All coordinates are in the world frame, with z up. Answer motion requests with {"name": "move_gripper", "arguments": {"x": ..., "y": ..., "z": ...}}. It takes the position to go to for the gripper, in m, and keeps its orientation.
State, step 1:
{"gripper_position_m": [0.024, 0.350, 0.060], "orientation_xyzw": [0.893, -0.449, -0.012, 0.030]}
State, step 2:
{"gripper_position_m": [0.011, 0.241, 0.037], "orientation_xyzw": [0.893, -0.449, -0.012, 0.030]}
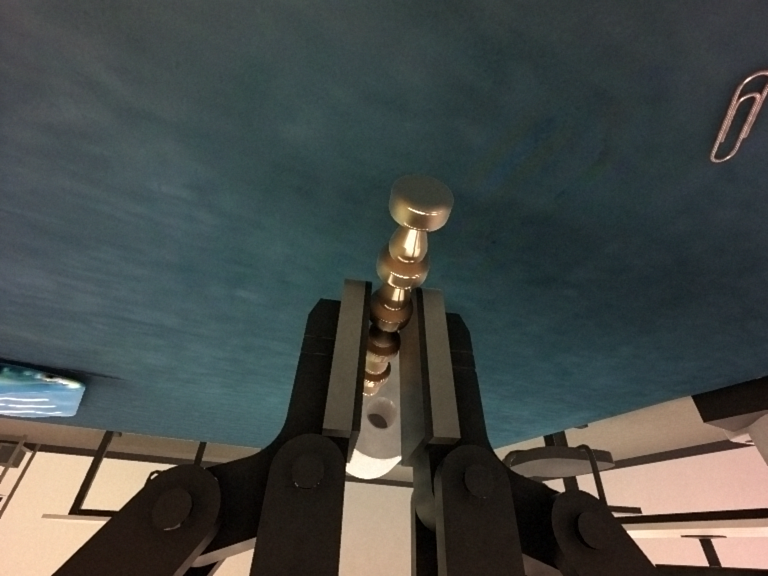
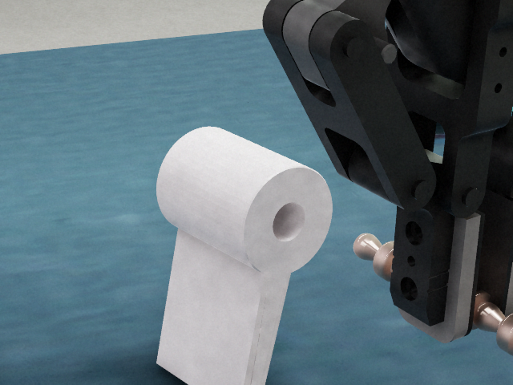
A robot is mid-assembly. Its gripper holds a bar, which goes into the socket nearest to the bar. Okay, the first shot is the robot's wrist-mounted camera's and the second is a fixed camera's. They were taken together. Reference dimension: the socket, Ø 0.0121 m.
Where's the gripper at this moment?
[0.011, 0.241, 0.037]
